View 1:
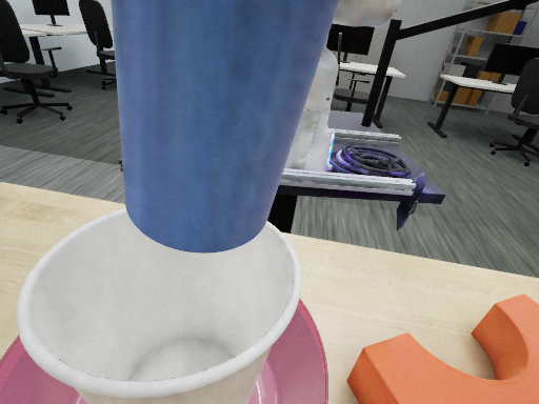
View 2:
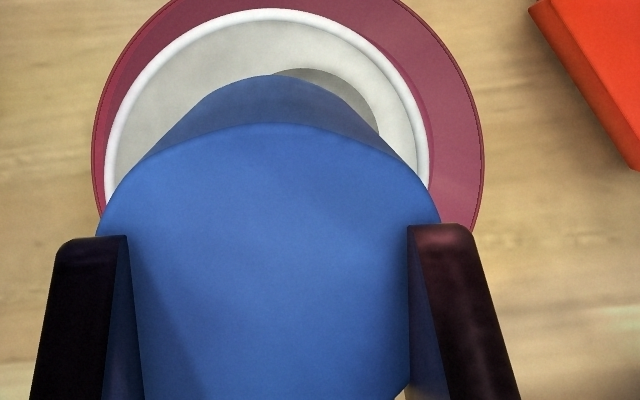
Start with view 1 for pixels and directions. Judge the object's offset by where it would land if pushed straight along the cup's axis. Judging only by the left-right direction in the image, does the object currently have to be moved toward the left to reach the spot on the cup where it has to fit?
Yes

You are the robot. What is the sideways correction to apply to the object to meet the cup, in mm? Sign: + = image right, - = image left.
-7.6 mm

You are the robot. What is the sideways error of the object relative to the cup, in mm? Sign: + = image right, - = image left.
+7.6 mm

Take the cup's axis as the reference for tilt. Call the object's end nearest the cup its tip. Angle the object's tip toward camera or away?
toward

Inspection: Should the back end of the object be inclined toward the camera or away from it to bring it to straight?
The back end should be inclined 8.7° away from the camera.

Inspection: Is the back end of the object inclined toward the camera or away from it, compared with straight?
The back end is inclined 8.7° toward the camera.

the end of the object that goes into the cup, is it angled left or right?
left

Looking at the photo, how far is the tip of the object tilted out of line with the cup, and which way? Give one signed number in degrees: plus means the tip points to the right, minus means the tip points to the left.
-6.0°

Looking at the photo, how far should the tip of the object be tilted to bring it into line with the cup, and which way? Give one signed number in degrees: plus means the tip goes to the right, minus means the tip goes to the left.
6.0°

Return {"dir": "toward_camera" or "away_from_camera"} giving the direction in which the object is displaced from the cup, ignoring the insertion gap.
{"dir": "away_from_camera"}

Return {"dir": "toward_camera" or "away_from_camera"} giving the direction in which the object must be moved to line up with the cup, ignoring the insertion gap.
{"dir": "toward_camera"}

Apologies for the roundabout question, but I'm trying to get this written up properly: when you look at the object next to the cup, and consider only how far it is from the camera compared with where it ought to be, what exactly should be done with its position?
Move it closer to the camera
